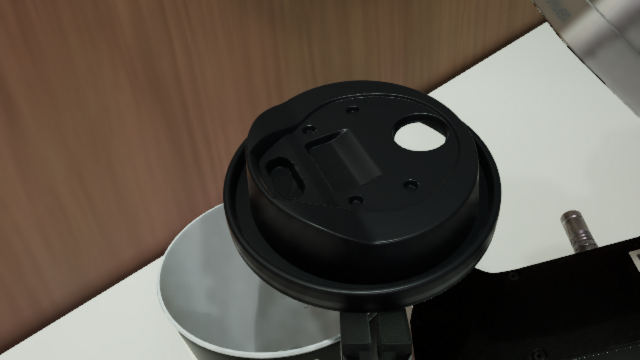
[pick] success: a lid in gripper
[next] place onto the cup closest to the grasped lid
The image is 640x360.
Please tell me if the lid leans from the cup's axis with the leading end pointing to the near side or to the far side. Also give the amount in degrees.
Far side, 13°
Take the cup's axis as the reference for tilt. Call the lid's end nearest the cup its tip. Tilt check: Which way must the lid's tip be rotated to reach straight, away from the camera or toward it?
The tip must be rotated 13° toward the camera.
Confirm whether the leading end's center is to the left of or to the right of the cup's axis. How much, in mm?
Right, 30.5 mm
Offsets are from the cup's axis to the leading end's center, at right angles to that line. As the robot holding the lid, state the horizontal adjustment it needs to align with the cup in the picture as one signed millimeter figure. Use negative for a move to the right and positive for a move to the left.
+30.5 mm
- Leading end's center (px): [359, 194]
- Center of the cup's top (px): [278, 256]
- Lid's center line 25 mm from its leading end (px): [358, 139]
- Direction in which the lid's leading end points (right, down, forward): [0.07, 0.68, 0.73]
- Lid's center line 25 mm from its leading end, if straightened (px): [356, 129]
